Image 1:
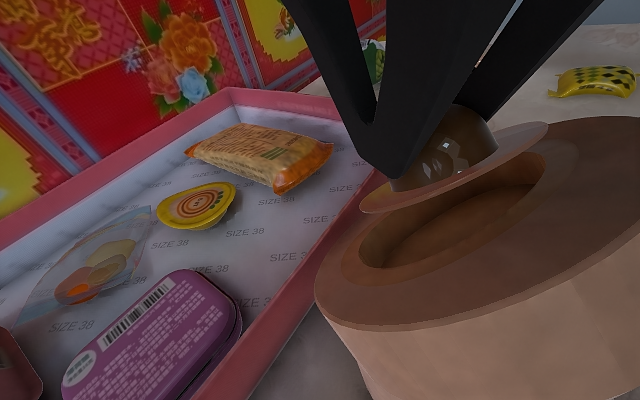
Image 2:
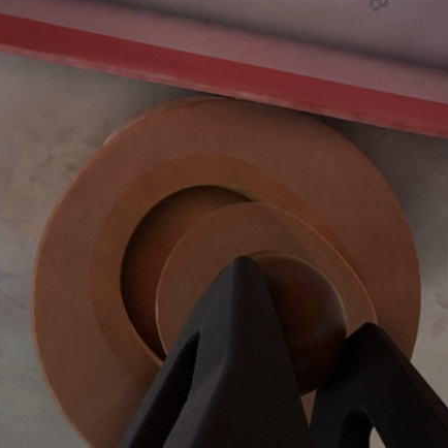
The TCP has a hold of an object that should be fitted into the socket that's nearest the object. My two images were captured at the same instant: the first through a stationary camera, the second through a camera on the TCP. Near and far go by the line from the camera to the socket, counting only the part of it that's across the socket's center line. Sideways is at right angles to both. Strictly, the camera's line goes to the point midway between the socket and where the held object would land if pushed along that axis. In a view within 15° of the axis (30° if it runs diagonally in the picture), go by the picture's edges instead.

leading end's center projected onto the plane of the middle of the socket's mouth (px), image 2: (265,313)
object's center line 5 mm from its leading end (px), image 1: (435,152)
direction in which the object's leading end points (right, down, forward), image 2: [-0.31, -0.01, 0.95]
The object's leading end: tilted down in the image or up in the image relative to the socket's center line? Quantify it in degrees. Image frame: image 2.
up, 1 deg
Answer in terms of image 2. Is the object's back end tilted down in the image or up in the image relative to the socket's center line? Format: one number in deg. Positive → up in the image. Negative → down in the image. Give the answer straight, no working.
-1
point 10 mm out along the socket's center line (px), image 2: (252,300)
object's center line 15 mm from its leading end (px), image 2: (307,336)
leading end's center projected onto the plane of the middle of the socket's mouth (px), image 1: (457,192)
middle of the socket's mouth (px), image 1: (439,206)
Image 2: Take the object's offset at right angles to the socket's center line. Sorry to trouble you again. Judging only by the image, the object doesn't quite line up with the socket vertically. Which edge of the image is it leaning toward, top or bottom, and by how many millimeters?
Bottom, 1.2 mm
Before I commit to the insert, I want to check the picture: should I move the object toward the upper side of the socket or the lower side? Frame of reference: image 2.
Move it toward the upper side in the picture.
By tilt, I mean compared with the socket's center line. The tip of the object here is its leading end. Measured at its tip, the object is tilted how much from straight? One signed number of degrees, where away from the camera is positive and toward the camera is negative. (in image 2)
-7°
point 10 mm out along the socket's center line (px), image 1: (420,175)
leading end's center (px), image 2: (275,318)
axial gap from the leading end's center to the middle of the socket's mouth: 7.6 mm
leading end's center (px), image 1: (443,169)
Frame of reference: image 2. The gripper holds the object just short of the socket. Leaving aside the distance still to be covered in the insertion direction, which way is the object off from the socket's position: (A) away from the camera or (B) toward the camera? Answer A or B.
A
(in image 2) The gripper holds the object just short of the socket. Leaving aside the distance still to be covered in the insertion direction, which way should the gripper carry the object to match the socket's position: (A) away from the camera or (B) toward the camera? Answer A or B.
B
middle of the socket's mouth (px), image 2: (241,294)
